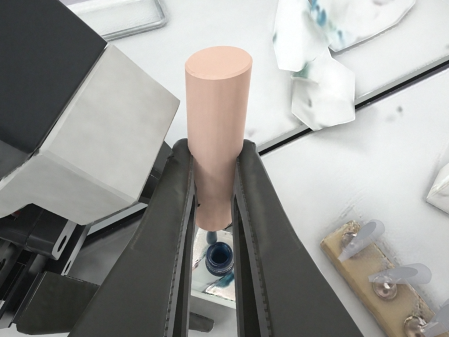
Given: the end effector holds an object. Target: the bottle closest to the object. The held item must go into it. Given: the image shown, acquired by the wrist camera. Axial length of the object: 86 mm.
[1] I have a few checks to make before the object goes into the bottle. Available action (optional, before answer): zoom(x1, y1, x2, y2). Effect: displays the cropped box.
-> zoom(170, 190, 270, 290)
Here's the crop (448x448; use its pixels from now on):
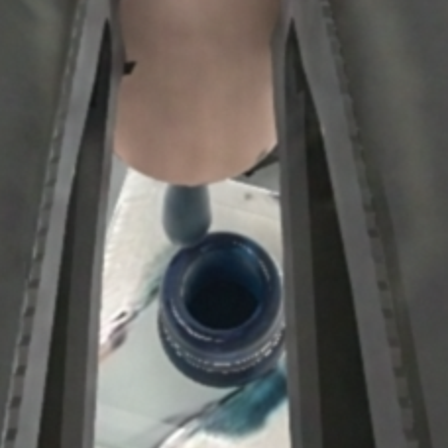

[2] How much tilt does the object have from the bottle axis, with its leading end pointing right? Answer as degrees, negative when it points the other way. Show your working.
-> Leading end at (185, 230)
30 mm back along its center line: (192, 63)
If it were straight, that would be at (167, 113)
The difference has a component of 23.5 px right
At about 13.4 px/mm, that's 23.5 / 13.4 = 1.8 mm
Its rear end leans asin(1.8 / 30) = 3° that way, so its leading end points left
Answer: -3

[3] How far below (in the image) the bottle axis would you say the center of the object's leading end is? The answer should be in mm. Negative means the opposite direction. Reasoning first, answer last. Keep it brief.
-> Leading end at (185, 230), bottle at (221, 287)
Gap along the axis ≈ 4.7 mm
Pushed straight in, it lands at (188, 244)
Its miss has a component of 43.8 px up in the image
Scale that way ≈ 10.54 px/mm
Offset = 43.8 / 10.54 = 4.2 mm
Answer: -4.2

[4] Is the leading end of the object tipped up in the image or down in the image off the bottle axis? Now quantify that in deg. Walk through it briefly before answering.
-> Leading end at (185, 230)
30 mm back along its center line: (192, 63)
If it were straight, that would be at (167, 113)
The difference has a component of 52.1 px up in the image
At about 12.56 px/mm, that's 52.1 / 12.56 = 4.1 mm
Its rear end leans asin(4.1 / 30) = 8° that way, so its leading end points down in the image
Answer: down, 8°

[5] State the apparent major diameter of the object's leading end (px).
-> 47 px

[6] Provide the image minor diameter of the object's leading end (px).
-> 44 px

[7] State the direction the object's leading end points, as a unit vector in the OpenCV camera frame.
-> [-0.05, 0.61, 0.79]
